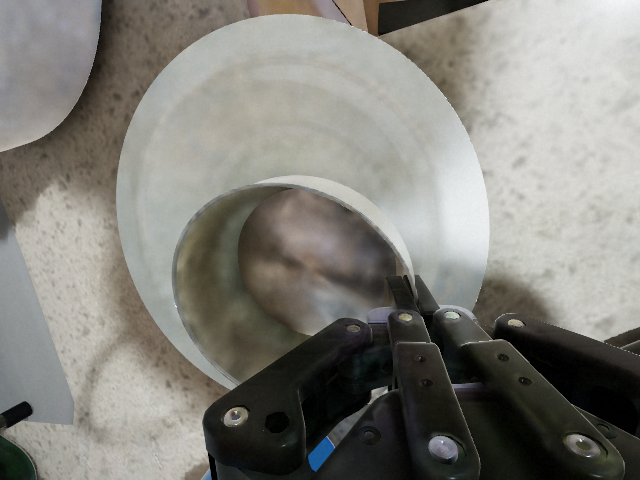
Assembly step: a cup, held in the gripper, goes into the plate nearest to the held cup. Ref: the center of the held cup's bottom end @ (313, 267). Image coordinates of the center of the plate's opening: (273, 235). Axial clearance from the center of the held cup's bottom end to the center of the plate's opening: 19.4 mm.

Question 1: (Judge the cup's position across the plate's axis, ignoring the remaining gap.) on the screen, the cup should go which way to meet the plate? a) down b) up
b

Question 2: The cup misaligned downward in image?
Yes

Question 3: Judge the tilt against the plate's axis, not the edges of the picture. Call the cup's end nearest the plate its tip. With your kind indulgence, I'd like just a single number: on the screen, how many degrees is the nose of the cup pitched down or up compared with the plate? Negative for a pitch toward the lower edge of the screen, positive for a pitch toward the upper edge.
+9°

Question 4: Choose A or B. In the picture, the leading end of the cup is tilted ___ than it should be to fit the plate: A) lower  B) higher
B

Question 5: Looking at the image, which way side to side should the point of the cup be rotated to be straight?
Right
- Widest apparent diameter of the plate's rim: 355 px
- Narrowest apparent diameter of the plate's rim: 318 px
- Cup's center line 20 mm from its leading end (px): (301, 285)
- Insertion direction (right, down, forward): [0.31, -0.22, 0.92]
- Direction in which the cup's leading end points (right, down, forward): [0.26, -0.37, 0.89]
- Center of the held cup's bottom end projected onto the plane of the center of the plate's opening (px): (324, 257)
